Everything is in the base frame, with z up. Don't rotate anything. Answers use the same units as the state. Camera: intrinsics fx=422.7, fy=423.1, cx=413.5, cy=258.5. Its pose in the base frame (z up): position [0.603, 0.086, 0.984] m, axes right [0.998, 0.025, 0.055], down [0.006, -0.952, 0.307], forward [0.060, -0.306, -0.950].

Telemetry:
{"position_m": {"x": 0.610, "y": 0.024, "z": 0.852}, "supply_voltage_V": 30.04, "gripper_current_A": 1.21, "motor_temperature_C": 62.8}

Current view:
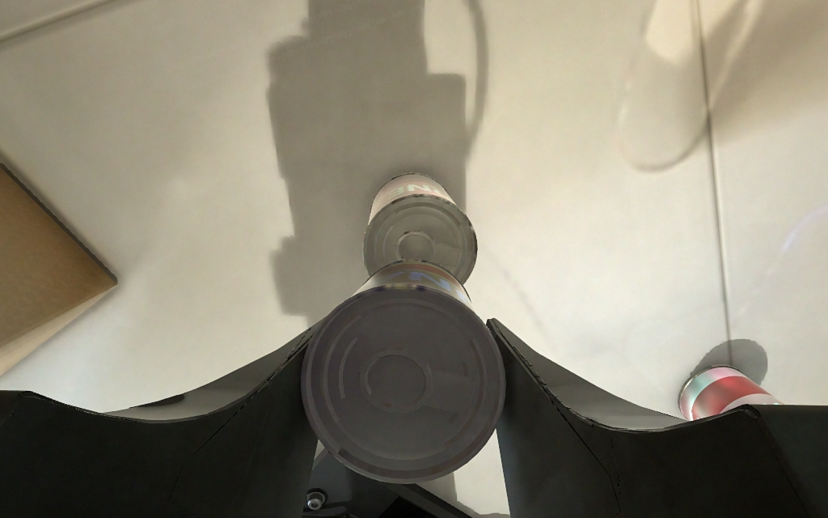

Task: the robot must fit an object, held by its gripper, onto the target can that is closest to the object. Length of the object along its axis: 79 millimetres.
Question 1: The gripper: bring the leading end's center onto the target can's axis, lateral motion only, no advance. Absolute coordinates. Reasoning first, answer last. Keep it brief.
Now at {"x": 0.610, "y": 0.024, "z": 0.852}
Move by {"x": 0.004, "y": 0.026, "z": 0.000}
x: 0.610 + 0.004 = 0.614
y: 0.024 + 0.026 = 0.050
z: 0.852 + 0.000 = 0.852
=> {"x": 0.614, "y": 0.050, "z": 0.852}
